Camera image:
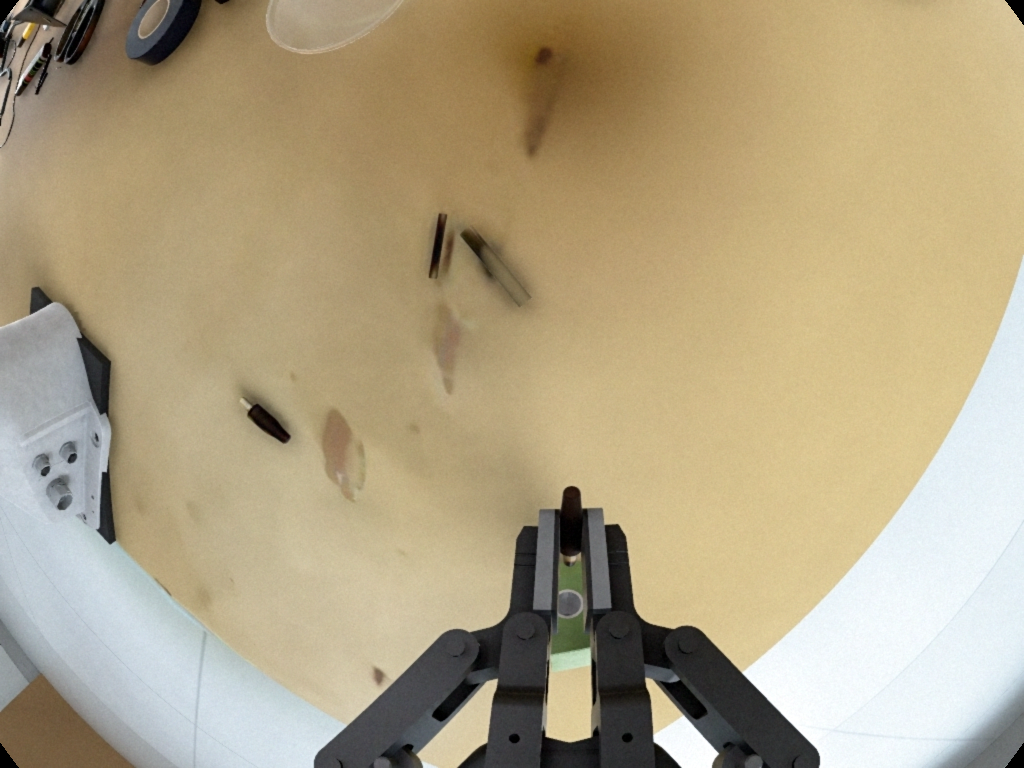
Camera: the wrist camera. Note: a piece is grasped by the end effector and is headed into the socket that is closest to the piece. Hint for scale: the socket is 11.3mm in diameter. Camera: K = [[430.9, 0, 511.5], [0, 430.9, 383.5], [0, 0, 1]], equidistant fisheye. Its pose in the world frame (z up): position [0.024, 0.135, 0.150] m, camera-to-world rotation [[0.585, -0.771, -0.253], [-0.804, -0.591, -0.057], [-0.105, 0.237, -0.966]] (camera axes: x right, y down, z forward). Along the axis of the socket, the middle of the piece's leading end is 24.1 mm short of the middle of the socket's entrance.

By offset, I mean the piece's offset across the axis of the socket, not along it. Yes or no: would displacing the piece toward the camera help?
Yes

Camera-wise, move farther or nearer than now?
Nearer

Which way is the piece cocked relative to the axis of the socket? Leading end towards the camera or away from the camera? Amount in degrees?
1 deg towards

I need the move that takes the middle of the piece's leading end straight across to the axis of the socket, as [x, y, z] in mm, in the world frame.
[-2.8, -1.6, 7.2]

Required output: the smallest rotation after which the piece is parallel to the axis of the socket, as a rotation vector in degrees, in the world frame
[0, -1, 0]

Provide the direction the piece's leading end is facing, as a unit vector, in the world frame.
[-0.72, -0.58, -0.39]

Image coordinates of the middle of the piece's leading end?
x=569, y=561

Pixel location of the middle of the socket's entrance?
x=567, y=603

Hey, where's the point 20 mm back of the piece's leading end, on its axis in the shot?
x=570, y=533

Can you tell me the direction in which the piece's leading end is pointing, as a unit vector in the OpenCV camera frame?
[0.09, 0.80, 0.60]

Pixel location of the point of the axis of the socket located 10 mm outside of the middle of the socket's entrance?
x=567, y=594

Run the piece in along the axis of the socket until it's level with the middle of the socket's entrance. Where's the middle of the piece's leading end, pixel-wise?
x=568, y=587
